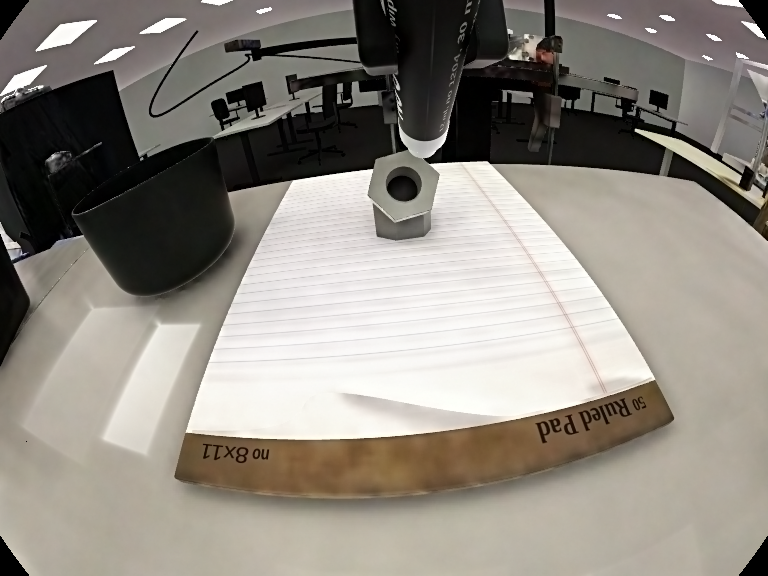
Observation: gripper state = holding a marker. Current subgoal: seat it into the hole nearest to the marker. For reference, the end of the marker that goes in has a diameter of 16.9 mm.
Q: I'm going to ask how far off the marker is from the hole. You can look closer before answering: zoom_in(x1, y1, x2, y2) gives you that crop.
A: zoom_in(330, 60, 540, 270)
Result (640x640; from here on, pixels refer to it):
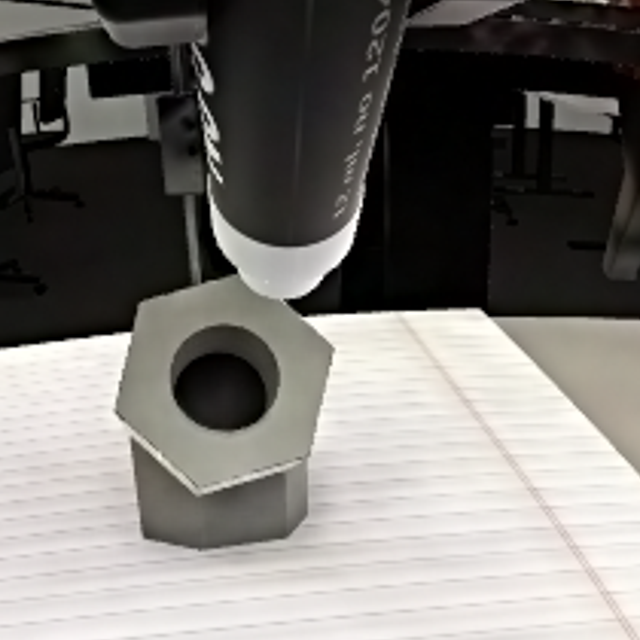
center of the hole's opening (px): (224, 377)
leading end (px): (281, 257)
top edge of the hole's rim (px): (224, 324)
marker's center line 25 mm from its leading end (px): (286, 174)
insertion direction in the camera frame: [0.03, -0.18, 0.98]
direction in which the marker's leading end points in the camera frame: [0.09, -0.08, 0.99]
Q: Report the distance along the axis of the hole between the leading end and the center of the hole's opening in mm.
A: Hard to tell when looking along the axis: probably 31 to 48 mm. A side view would settle it.
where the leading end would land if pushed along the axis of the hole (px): (262, 312)
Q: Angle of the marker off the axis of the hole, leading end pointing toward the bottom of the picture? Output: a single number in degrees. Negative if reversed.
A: 6
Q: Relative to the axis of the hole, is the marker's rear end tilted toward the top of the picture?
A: yes
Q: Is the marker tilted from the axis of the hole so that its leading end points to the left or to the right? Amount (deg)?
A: 4° right
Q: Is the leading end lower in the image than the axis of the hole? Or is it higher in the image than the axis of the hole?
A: higher
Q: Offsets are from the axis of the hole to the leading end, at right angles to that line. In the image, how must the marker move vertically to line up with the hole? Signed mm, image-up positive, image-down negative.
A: -11 mm
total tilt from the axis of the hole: 7°
